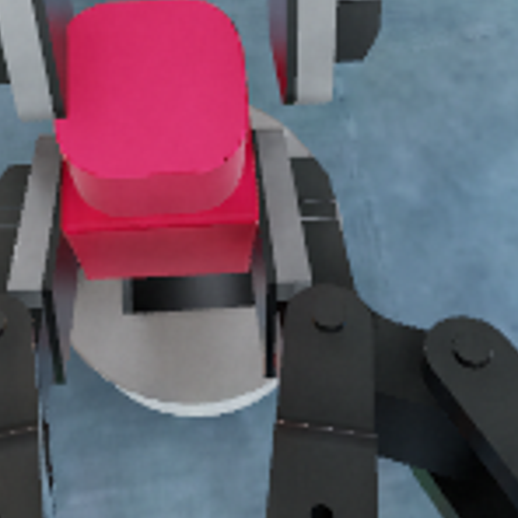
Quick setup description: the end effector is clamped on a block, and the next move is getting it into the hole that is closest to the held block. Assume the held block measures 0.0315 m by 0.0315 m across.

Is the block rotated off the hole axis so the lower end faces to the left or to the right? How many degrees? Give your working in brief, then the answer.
Lower end at (164, 195)
50 mm back along its center line: (152, 102)
If it were straight, that would be at (149, 112)
The difference has a component of 3.1 px to the right
At about 6.52 px/mm, that's 3.1 / 6.52 = 0.5 mm
Its back end leans asin(0.5 / 50) = 1° that way, so its lower end points to the left
Answer: left, 1°

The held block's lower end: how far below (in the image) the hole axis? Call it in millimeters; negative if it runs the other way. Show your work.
Lower end at (164, 195), hole at (190, 236)
Gap along the axis ≈ 48.4 mm
Pushed straight in, it lands at (174, 245)
Its miss has a component of 9.4 px toward the bottom of the picture
Scale that way ≈ 4.14 px/mm
Offset = 9.4 / 4.14 = 2.3 mm
Answer: 2.3

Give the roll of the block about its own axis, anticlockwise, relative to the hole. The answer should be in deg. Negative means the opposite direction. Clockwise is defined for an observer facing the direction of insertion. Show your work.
Across its lower end, its midline runs from (86, 200) to (243, 191)
Matched to the hole, that would run from (86, 200) to (243, 190)
So it's rolled about 0°
Answer: 0

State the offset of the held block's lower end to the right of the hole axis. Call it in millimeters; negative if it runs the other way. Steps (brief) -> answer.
Lower end at (164, 195), hole at (190, 236)
Gap along the axis ≈ 48.4 mm
Pushed straight in, it lands at (174, 245)
Its miss has a component of 16.0 px to the left
Scale that way ≈ 4.06 px/mm
Offset = 16.0 / 4.06 = 3.9 mm
Answer: -3.9
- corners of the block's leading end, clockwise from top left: (86, 125), (236, 116), (250, 272), (86, 281)
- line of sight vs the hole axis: 12°
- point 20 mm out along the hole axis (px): (188, 217)
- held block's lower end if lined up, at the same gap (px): (184, 184)
